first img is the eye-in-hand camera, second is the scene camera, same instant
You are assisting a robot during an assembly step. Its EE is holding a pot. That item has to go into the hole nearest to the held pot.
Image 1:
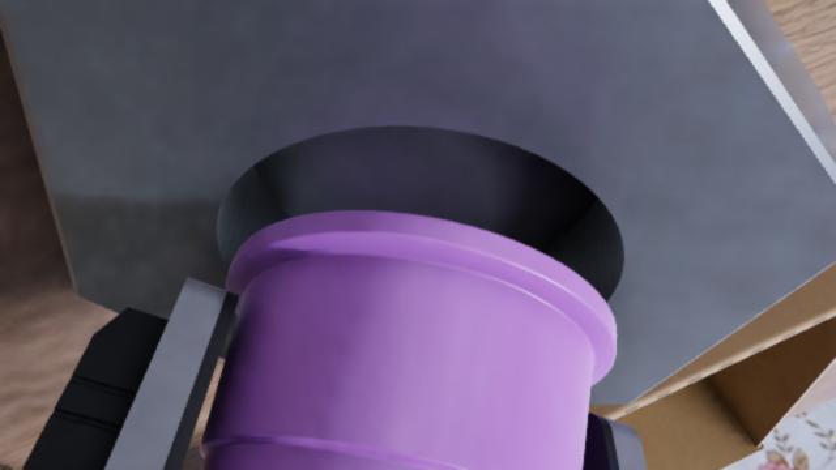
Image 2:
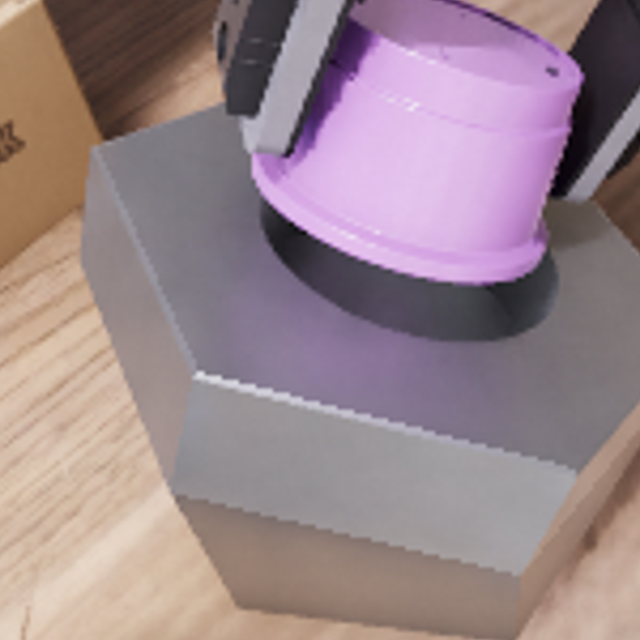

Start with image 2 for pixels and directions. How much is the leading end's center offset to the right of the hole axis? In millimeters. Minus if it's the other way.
-4.7

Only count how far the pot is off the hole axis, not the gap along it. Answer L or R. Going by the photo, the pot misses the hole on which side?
L

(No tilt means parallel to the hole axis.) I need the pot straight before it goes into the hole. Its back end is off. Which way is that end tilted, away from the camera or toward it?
Away from the camera.

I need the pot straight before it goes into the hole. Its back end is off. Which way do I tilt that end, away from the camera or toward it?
Toward the camera.
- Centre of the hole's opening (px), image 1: (417, 271)
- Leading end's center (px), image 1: (419, 318)
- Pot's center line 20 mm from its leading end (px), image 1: (393, 449)
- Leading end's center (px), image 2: (400, 202)
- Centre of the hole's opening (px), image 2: (414, 238)
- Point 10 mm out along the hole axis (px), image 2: (429, 195)
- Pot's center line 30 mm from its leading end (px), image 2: (450, 52)
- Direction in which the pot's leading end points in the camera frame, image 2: [-0.32, 0.79, 0.52]
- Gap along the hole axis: 5.0 mm
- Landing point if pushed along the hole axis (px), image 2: (393, 223)
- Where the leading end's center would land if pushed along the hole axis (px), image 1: (421, 290)
